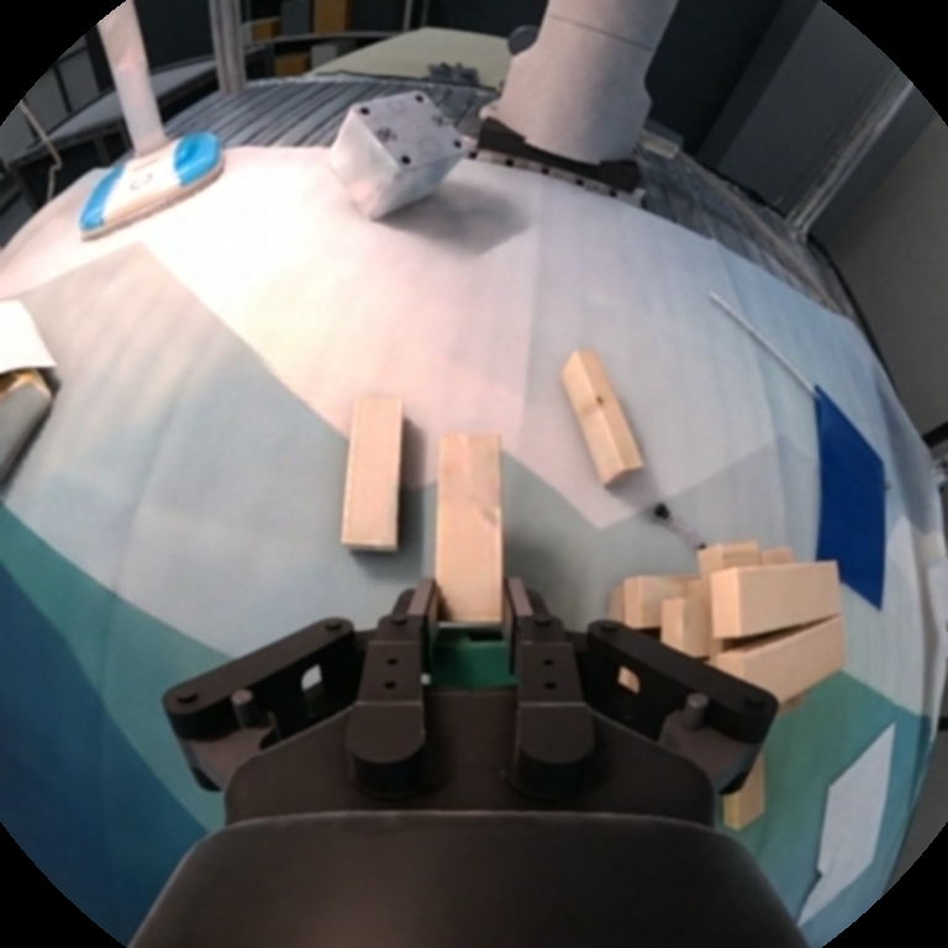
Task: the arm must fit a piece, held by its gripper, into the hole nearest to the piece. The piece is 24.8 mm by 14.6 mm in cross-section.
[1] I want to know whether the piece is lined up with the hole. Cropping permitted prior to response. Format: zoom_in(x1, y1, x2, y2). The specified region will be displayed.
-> zoom_in(300, 350, 610, 660)
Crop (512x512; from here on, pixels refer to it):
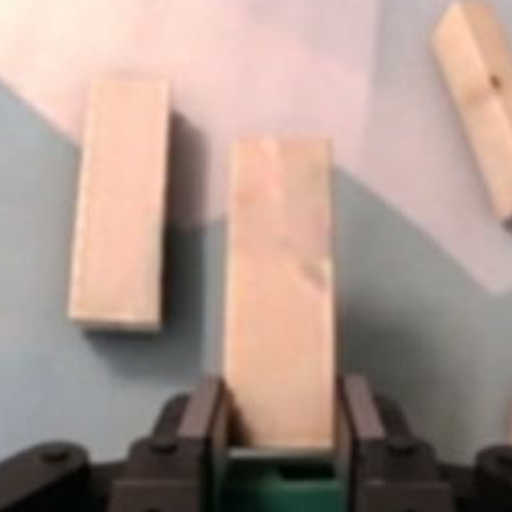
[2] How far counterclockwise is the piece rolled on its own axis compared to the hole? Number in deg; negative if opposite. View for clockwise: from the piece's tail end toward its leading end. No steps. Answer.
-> -13
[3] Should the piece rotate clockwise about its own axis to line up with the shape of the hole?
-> no
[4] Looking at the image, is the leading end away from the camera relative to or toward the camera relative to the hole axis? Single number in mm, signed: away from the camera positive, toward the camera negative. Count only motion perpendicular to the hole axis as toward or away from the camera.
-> 2
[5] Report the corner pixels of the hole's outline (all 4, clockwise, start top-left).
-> (273, 465), (378, 461), (398, 476), (283, 481)
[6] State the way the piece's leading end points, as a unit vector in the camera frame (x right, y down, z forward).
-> [-0.01, 0.94, -0.35]
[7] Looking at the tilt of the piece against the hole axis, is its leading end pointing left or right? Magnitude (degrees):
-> right, 1°
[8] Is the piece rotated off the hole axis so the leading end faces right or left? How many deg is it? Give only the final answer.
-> right, 1°
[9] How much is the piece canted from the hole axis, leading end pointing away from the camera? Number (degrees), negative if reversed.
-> -11
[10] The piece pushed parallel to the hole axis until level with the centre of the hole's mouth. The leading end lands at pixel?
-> (280, 468)
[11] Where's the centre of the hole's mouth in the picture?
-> (334, 471)
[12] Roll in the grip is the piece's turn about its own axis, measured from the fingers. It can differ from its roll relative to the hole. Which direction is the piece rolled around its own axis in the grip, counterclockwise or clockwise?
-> clockwise
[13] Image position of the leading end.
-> (280, 449)
